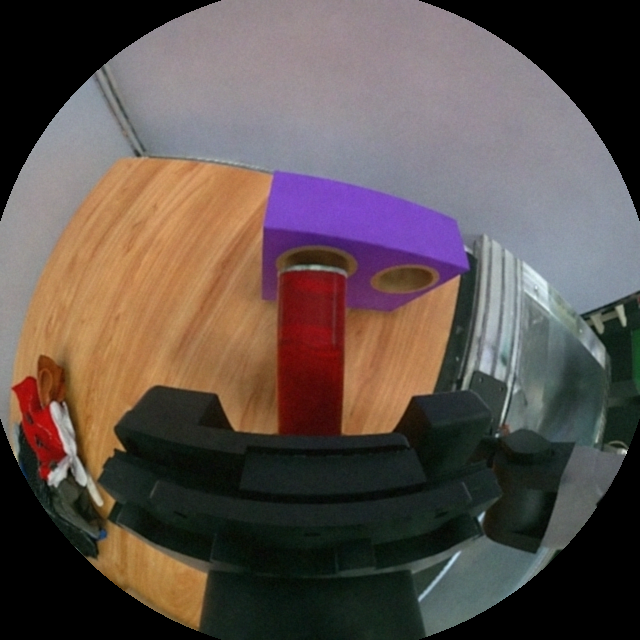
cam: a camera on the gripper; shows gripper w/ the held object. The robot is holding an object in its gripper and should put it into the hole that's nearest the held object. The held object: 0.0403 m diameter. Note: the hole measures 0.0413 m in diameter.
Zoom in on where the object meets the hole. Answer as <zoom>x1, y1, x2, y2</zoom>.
<zoom>150, 180, 450, 480</zoom>
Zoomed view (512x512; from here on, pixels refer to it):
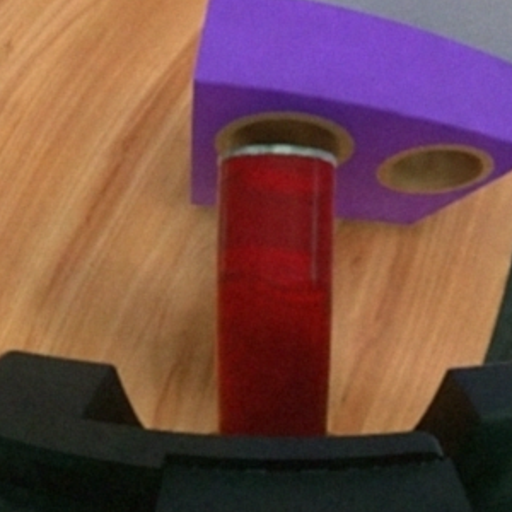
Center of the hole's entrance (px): (284, 148)
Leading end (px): (277, 159)
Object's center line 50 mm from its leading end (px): (274, 306)
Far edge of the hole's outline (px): (283, 171)
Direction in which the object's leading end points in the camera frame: [0.02, -1.00, 0.02]
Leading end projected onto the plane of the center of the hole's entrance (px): (277, 142)
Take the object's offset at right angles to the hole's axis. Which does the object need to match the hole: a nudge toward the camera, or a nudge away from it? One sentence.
It needs a nudge away from the camera.
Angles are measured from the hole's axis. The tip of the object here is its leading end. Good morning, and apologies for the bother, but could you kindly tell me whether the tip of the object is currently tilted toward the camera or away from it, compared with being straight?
Toward
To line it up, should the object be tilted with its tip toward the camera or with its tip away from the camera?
Tilt it 13° with its tip away from the camera.
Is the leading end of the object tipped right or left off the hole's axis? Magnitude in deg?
0°
